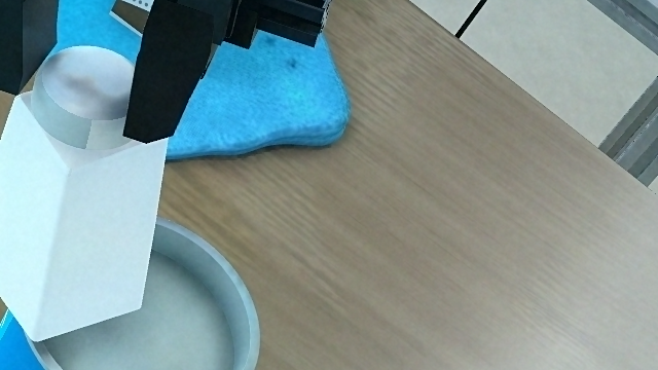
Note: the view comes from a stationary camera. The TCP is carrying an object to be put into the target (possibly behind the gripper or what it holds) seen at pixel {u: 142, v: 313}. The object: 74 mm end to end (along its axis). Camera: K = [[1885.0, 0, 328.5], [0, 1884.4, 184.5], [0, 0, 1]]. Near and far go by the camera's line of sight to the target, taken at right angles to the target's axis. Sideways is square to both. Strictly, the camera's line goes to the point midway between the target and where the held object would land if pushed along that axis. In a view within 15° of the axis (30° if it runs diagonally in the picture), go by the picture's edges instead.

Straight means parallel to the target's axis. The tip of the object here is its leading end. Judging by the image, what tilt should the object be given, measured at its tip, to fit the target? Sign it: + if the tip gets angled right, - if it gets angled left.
-9°
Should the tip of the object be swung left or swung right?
It should be swung left.
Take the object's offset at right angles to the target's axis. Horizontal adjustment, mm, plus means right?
25 mm
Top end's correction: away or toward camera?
toward
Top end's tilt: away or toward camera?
away
